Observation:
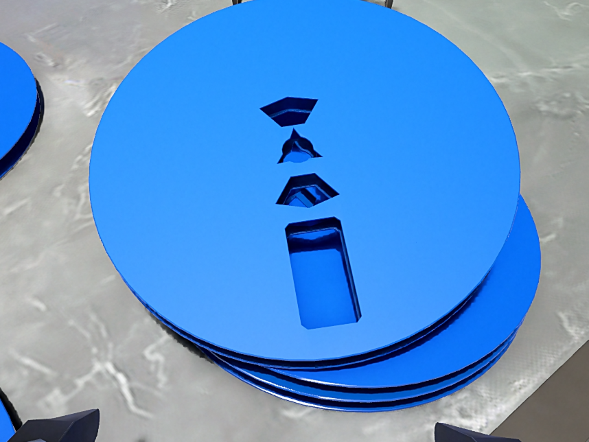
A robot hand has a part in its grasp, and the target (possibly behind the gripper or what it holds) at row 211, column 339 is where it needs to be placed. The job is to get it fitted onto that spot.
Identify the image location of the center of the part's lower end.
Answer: (298, 164)
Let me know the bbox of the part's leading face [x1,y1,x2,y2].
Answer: [95, 11, 513, 368]
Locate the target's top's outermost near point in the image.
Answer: (320, 383)
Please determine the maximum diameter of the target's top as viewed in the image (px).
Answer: 400
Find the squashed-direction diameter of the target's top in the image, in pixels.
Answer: 286
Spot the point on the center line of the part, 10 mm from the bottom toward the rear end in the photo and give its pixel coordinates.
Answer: (297, 151)
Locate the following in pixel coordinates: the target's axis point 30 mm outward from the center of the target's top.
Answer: (348, 163)
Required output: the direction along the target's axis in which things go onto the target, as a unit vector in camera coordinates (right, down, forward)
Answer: [-0.02, 0.72, 0.69]
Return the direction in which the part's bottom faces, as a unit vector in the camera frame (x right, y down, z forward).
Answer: [0.09, 0.50, 0.86]
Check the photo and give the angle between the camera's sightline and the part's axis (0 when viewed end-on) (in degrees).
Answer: 32
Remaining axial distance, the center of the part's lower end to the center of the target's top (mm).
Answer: 28 mm
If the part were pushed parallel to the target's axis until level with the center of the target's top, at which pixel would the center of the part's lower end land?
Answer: (293, 208)
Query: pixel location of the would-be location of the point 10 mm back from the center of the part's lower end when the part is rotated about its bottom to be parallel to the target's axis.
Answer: (300, 146)
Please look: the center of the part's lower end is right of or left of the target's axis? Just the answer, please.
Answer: Left
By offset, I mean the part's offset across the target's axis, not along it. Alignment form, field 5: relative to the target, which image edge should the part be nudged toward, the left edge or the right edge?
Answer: Right edge
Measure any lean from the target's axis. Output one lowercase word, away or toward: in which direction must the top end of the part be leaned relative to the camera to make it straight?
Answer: away
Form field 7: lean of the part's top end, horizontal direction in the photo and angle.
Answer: Left, 3°
